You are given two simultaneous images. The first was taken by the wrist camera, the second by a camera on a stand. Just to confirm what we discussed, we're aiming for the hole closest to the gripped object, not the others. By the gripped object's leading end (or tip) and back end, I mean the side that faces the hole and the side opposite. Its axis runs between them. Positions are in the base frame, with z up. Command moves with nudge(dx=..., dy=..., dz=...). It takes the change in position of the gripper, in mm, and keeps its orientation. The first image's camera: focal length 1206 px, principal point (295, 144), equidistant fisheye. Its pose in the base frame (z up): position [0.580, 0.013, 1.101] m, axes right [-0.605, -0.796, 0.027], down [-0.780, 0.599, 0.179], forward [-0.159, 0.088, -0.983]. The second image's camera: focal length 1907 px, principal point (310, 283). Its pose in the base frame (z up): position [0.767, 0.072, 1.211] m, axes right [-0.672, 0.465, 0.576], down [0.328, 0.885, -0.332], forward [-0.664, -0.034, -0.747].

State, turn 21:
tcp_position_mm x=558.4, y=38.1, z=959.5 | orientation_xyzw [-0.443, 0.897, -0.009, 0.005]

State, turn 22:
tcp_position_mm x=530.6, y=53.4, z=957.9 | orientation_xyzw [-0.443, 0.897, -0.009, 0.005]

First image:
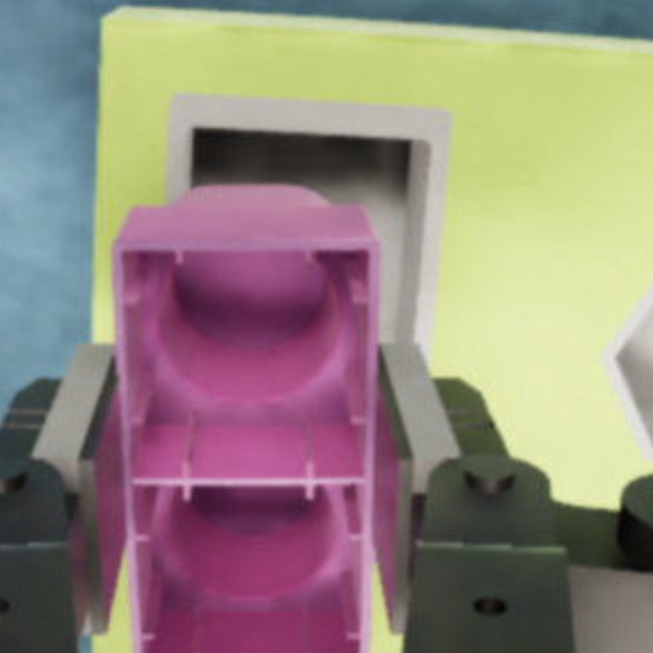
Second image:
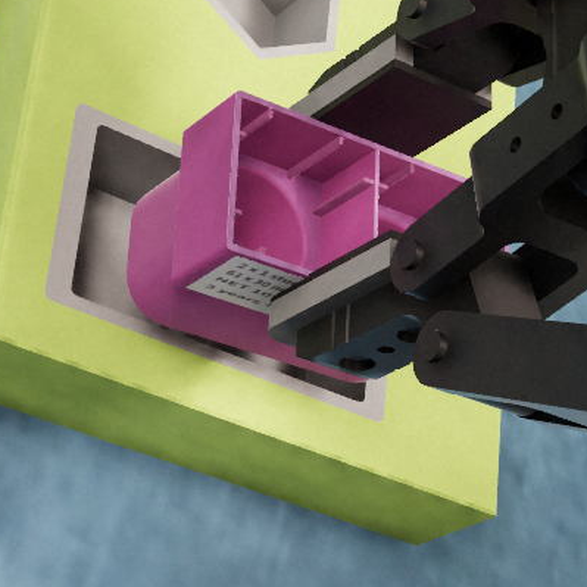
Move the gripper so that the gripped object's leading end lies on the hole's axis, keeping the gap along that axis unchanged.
nudge(dx=-2.7, dy=-6.7, dz=0.0)
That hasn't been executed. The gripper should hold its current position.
nudge(dx=0.0, dy=0.0, dz=0.0)
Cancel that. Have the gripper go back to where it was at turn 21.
nudge(dx=27.8, dy=-15.3, dz=1.6)
